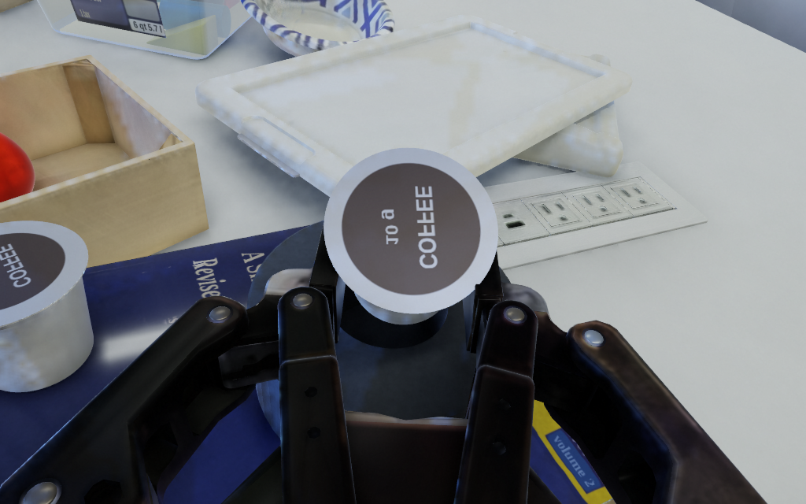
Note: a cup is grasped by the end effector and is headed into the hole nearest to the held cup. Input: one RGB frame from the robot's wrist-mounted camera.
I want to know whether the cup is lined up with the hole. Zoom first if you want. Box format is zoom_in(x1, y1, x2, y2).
zoom_in(300, 70, 620, 390)
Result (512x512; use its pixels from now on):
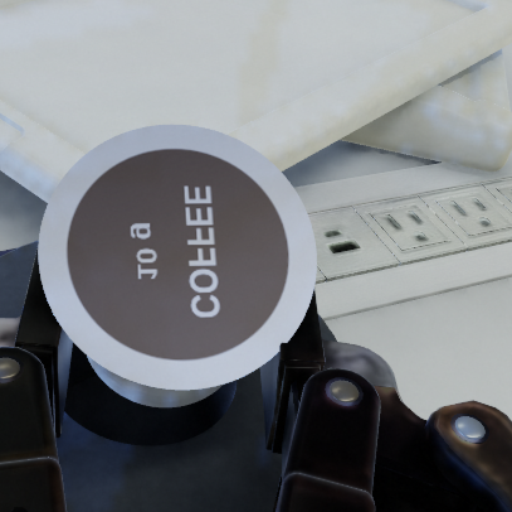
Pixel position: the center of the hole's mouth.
(141, 365)
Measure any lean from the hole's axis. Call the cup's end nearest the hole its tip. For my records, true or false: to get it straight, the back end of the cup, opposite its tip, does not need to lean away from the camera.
False
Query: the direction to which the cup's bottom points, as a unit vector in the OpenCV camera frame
[-0.05, 0.31, 0.95]
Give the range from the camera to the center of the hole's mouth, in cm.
19.7 cm
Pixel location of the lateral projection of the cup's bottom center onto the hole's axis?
(147, 329)
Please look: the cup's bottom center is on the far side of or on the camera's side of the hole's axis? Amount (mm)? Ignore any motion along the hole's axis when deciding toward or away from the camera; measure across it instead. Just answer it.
2 mm to the far side
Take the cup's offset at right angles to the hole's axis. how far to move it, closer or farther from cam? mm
closer, 2 mm
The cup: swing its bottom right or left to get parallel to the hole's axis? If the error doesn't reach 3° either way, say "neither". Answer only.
neither
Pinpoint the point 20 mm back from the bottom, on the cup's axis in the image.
(169, 298)
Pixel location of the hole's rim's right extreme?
(238, 381)
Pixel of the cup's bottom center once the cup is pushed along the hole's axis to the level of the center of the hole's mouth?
(158, 360)
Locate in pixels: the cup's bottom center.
(164, 325)
